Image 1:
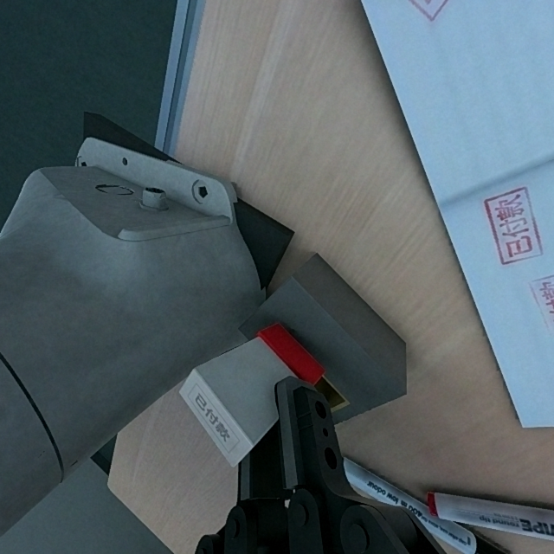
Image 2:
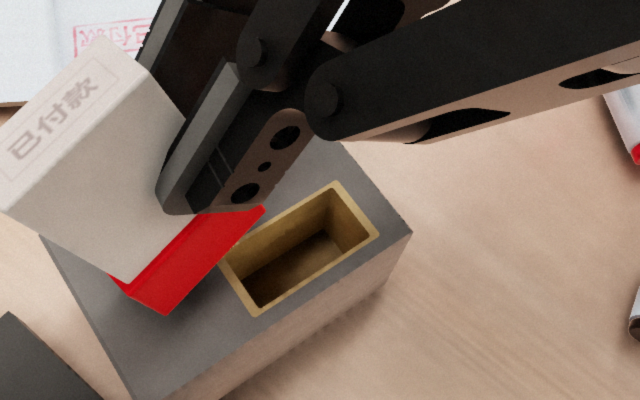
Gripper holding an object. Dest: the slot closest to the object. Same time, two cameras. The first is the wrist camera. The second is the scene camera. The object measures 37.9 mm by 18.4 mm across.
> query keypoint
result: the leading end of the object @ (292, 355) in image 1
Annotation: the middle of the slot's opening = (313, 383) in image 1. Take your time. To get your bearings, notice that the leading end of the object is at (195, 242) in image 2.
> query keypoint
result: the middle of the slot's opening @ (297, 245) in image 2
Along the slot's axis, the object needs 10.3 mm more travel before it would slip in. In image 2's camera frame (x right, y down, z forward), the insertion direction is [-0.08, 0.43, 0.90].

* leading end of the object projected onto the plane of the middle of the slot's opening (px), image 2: (199, 255)
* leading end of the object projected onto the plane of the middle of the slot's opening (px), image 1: (298, 345)
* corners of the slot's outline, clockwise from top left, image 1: (282, 367), (301, 354), (345, 401), (324, 411)
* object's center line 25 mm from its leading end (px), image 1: (270, 372)
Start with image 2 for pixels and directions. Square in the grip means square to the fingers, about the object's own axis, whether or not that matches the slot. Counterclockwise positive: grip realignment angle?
-16.2°
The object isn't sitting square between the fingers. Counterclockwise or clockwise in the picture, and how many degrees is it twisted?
Counterclockwise, 16.2°
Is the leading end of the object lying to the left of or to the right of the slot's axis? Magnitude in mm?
left, 27.9 mm
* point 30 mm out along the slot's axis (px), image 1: (296, 422)
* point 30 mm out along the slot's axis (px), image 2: (303, 200)
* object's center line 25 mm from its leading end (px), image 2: (155, 207)
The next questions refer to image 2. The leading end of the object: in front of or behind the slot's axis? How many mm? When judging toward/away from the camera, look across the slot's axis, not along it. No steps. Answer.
in front, 1.1 mm
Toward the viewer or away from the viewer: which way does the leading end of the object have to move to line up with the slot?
away
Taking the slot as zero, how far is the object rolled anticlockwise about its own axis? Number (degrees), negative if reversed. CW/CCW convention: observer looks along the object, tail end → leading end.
10.7
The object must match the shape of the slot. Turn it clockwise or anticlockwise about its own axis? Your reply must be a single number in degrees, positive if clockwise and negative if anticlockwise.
10.7
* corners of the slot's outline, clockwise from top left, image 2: (221, 254), (332, 186), (371, 236), (259, 309)
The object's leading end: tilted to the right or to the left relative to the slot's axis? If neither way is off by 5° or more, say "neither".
right
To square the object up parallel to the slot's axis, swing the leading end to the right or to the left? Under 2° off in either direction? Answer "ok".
left
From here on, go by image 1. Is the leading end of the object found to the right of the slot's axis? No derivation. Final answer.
no
